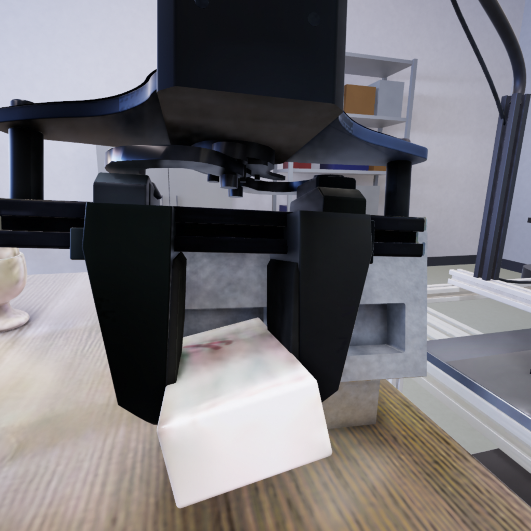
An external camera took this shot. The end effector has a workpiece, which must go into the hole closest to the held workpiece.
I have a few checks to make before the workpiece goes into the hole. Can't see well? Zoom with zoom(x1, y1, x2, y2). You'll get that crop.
zoom(120, 280, 340, 500)
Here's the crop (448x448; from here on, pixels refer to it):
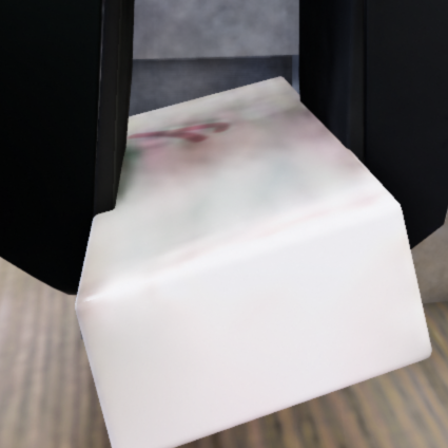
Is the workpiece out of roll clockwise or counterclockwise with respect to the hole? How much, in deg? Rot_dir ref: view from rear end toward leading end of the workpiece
13 degrees counterclockwise
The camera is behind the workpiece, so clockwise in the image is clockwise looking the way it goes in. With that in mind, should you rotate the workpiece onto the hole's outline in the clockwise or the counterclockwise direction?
Rotate it in the clockwise direction.
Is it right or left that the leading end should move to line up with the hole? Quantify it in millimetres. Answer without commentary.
0 mm
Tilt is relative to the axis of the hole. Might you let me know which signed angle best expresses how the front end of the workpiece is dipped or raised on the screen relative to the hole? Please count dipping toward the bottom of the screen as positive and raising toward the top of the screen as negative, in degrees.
-2°
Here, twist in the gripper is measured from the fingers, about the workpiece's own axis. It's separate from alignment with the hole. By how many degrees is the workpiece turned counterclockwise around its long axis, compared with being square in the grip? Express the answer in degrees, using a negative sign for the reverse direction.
14
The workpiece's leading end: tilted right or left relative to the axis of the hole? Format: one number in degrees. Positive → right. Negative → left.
-1
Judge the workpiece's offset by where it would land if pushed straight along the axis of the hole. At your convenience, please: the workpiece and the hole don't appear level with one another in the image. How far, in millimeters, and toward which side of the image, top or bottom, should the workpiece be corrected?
Toward the top, 4 mm
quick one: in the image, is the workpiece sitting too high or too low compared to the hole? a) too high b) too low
b
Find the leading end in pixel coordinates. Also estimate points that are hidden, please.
(209, 139)
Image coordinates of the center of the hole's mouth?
(210, 113)
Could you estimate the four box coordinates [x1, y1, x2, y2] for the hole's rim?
[110, 54, 305, 174]
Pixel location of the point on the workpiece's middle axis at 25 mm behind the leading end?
(224, 192)
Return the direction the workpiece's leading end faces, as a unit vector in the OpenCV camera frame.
[-0.19, -0.05, 0.98]
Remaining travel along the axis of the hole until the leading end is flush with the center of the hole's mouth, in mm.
Unclear when looking along the axis: roughly 0 to 10 mm. A side view would settle it.
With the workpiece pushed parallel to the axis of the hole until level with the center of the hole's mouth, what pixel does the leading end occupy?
(209, 136)
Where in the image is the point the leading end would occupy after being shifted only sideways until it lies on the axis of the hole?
(211, 115)
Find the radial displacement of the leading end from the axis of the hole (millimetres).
4
